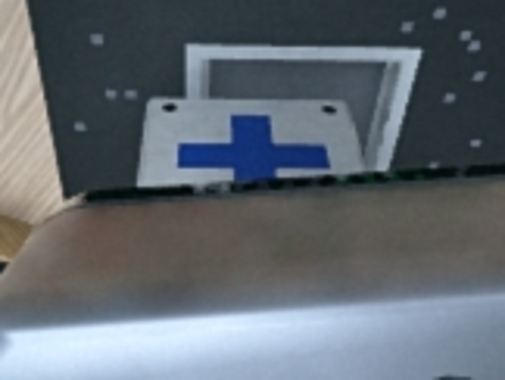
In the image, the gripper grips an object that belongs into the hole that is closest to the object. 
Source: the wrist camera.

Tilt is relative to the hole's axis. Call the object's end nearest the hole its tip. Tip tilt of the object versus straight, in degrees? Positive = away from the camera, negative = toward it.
+7°

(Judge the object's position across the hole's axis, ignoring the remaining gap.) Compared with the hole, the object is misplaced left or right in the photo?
Left

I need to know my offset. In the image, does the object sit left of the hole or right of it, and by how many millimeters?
Left of it, 14 mm
